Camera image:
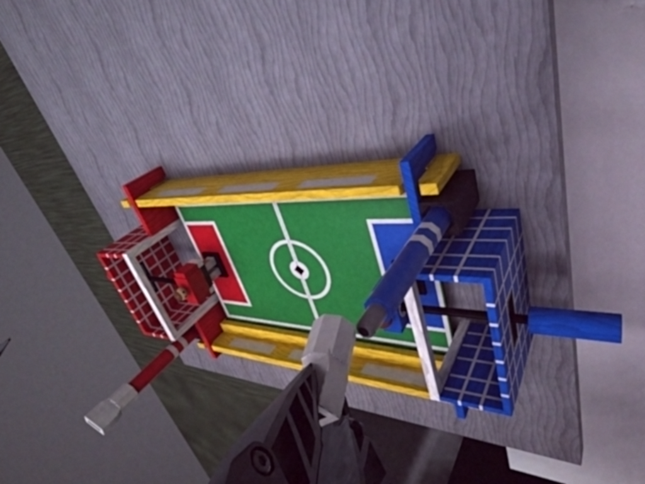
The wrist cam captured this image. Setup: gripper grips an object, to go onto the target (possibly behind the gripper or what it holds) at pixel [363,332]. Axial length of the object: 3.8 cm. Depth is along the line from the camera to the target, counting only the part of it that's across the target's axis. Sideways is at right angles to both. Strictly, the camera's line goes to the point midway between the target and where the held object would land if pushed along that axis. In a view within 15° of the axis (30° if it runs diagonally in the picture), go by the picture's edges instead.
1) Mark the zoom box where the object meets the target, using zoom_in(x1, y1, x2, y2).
zoom_in(270, 280, 400, 410)
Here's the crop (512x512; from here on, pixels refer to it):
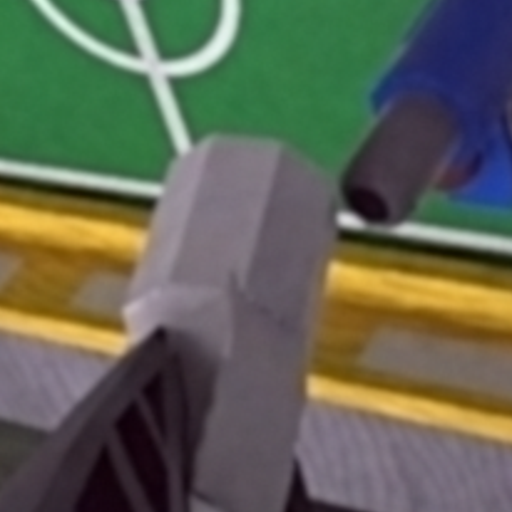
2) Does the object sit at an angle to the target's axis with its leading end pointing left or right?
Left
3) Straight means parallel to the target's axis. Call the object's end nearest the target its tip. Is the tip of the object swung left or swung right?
It's swung left.
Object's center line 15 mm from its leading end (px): [221, 318]
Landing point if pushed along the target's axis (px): [283, 154]
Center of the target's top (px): [369, 205]
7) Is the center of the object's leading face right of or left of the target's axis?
Left
